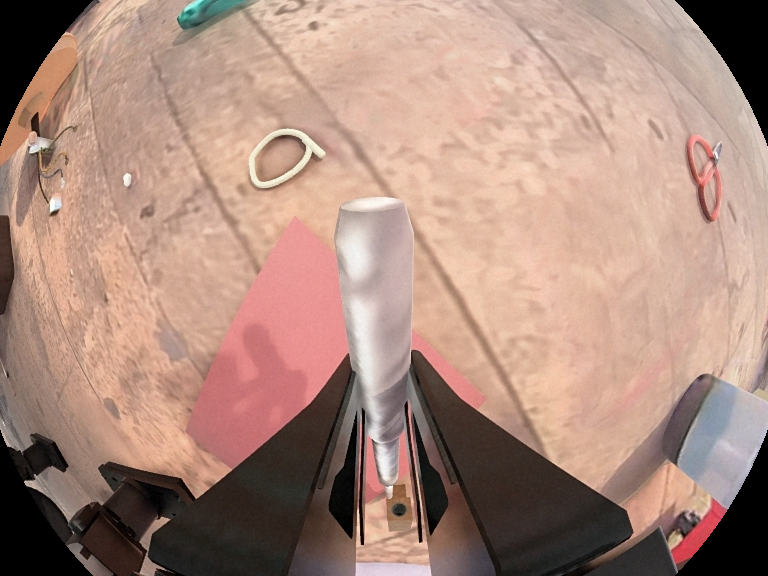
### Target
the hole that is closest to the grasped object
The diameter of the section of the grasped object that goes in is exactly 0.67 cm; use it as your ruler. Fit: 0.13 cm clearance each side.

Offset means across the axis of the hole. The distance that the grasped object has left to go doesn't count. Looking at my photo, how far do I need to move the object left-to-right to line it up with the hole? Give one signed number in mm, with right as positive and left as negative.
+6.3 mm

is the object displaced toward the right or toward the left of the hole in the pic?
toward the left

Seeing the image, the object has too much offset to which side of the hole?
The left

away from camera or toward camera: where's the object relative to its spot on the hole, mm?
away from camera, 7.2 mm
